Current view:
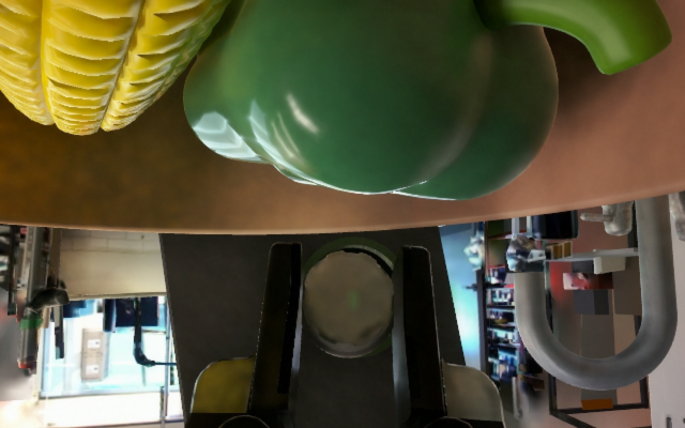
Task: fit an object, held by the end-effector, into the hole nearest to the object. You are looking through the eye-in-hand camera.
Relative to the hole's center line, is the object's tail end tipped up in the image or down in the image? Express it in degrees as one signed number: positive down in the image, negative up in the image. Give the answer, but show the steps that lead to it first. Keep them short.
Leading end at (347, 305)
20 mm back along its center line: (347, 300)
If it were straight, that would be at (348, 310)
The difference has a component of 9.9 px up in the image
At about 4.63 px/mm, that's 9.9 / 4.63 = 2.1 mm
Its tail end leans asin(2.1 / 20) = 6° that way, so its leading end points down in the image
Final answer: -6

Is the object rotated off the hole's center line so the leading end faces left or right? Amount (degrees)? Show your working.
Leading end at (347, 305)
20 mm back along its center line: (347, 300)
If it were straight, that would be at (348, 310)
The difference has a component of 0.9 px left
At about 4.57 px/mm, that's 0.9 / 4.57 = 0.2 mm
Its tail end leans asin(0.2 / 20) = 1° that way, so its leading end points right
Final answer: 1° right

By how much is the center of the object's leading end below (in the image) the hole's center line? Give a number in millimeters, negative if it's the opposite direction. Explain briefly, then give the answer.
Leading end at (347, 305), hole at (354, 296)
Gap along the axis ≈ 9.1 mm
Pushed straight in, it lands at (347, 303)
Its miss has a component of 7.4 px down in the image
Scale that way ≈ 3.7 px/mm
Offset = 7.4 / 3.7 = 2.0 mm
Final answer: 2.0
